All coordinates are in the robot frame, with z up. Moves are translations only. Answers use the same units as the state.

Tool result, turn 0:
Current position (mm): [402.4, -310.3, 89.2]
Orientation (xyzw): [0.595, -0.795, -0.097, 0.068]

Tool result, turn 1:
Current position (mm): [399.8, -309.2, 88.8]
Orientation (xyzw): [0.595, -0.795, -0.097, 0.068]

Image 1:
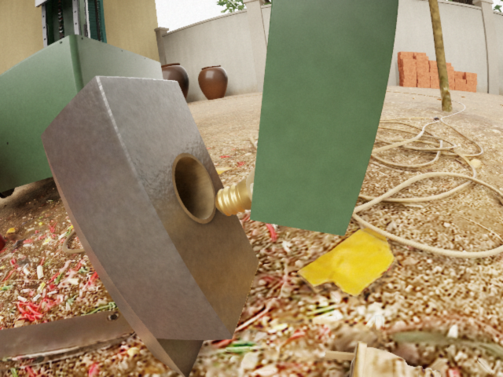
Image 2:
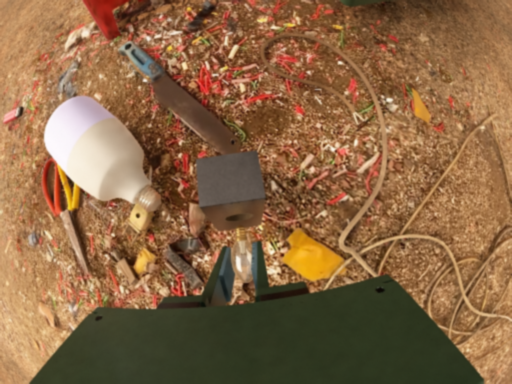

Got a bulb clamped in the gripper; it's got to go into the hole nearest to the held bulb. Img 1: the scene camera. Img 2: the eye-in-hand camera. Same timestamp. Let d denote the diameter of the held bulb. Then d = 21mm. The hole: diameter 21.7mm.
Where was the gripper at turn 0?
[402.4, -310.3, 89.2]
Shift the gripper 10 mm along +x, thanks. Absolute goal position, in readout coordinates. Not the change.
[409.8, -309.2, 88.8]
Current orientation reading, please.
[0.595, -0.795, -0.097, 0.068]
